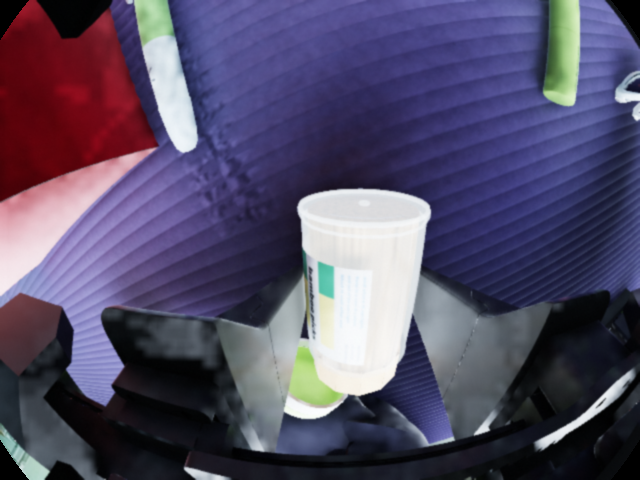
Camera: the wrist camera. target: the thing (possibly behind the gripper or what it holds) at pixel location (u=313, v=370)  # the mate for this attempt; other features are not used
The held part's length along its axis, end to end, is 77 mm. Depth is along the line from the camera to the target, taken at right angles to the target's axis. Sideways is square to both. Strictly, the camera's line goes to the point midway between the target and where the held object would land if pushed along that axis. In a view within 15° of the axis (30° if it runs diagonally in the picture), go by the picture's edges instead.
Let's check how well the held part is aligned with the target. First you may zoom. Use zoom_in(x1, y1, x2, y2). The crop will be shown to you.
zoom_in(210, 150, 540, 480)
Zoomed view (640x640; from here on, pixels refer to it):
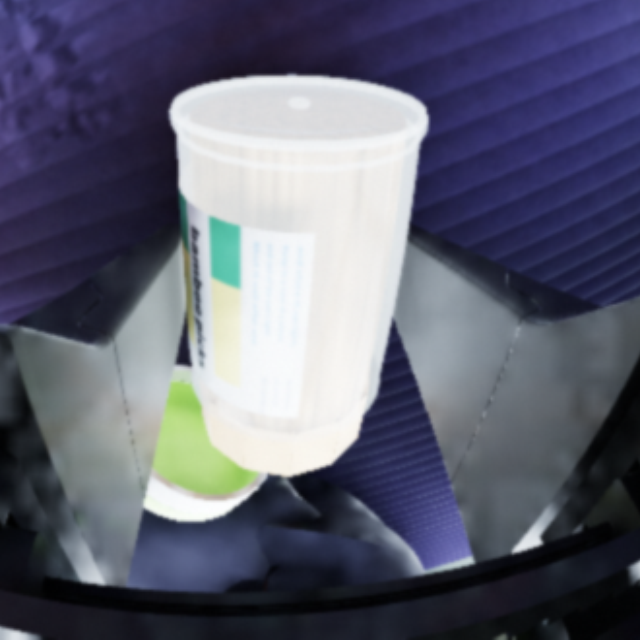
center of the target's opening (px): (200, 428)
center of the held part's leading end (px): (282, 411)
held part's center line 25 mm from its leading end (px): (288, 337)
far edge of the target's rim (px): (235, 391)
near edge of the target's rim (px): (156, 472)
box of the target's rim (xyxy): [127, 370, 265, 495]
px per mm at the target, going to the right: 3.7
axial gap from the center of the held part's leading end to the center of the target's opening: 20.5 mm
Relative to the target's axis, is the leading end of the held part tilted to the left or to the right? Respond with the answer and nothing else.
right
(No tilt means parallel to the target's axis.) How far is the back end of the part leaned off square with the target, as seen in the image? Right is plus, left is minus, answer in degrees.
-24°
